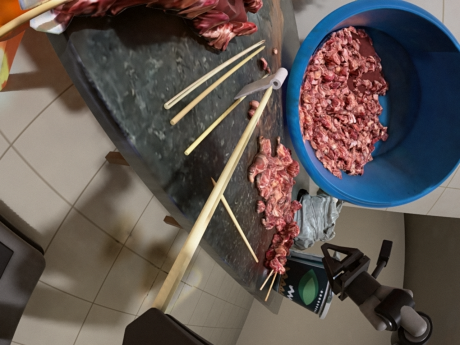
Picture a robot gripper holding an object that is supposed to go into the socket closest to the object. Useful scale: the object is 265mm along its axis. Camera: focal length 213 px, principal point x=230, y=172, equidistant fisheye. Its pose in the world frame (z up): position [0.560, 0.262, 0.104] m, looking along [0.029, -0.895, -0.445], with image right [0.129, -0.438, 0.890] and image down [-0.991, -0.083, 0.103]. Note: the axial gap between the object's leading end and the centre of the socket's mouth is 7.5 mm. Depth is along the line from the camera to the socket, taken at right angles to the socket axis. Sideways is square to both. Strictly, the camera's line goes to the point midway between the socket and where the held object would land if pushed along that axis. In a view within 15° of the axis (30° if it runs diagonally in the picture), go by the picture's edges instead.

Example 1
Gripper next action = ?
Swing the object's rear end 2 degrees to the left and 4 degrees further from the camera, pivoting on its leading end. Move the object 2 mm to the right. Then slide it straight in.

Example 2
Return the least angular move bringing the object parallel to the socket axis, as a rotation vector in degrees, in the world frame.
[-3, -3, 2]

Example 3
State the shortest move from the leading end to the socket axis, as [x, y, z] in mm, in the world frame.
[-0.8, -0.9, 1.2]

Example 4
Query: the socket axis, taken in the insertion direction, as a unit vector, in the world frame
[0.74, -0.67, 0.00]

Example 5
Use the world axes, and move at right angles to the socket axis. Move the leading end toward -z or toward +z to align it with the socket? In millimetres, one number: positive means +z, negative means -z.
+1

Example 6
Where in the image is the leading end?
x=272, y=85

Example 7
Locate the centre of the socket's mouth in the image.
x=275, y=84

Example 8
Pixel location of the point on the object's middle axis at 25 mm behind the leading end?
x=267, y=95

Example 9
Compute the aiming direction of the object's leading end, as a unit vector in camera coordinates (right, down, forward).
[0.33, -0.66, 0.67]

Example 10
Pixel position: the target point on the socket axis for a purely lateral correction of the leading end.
x=273, y=86

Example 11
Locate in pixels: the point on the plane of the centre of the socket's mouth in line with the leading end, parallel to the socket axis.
x=273, y=82
